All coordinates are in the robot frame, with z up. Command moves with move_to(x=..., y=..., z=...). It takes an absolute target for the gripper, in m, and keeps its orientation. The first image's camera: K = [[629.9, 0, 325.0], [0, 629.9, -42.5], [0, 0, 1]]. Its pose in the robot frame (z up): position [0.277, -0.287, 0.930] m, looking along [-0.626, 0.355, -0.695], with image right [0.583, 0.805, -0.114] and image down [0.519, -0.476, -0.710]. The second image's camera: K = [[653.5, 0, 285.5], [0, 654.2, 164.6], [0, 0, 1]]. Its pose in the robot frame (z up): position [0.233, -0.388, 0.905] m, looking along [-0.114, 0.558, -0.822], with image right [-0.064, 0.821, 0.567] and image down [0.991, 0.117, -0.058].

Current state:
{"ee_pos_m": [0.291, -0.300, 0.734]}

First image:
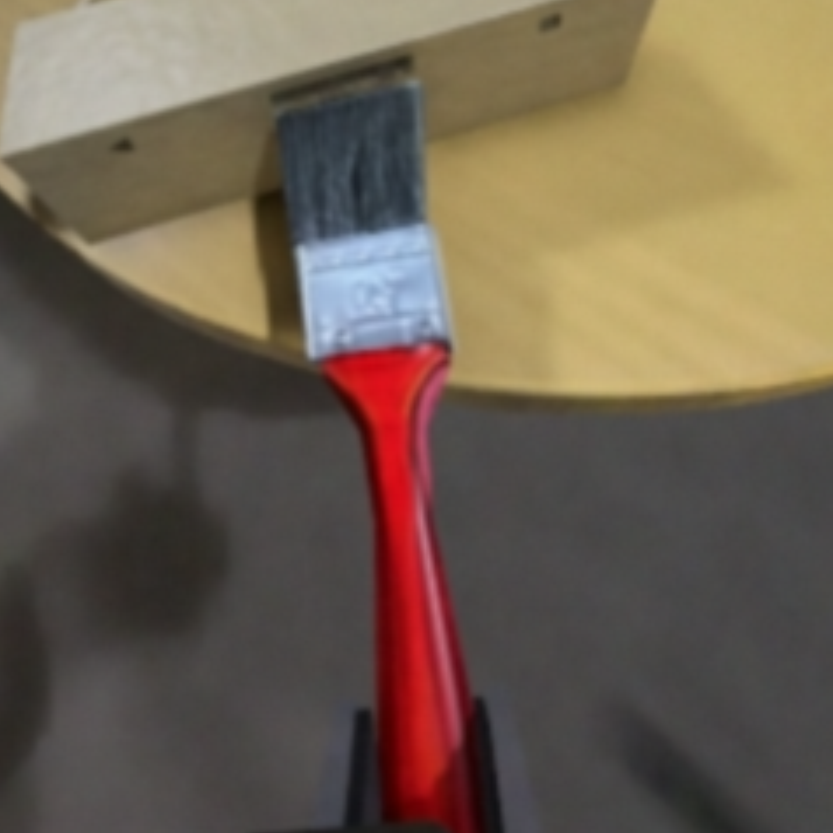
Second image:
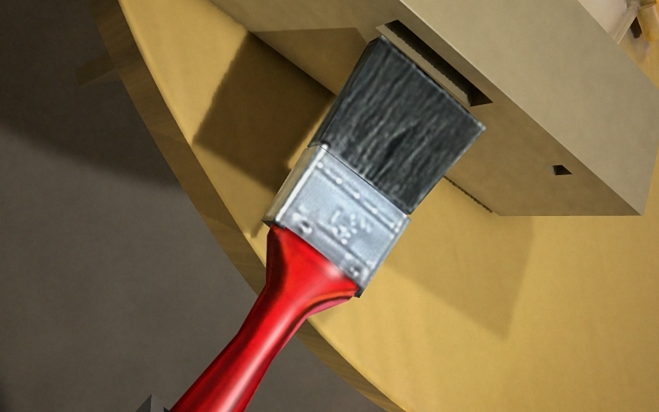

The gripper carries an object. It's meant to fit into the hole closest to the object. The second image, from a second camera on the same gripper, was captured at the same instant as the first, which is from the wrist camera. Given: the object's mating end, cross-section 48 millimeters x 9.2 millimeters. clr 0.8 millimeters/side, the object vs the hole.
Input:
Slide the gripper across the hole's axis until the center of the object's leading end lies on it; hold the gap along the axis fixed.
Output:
move_to(x=0.291, y=-0.300, z=0.735)
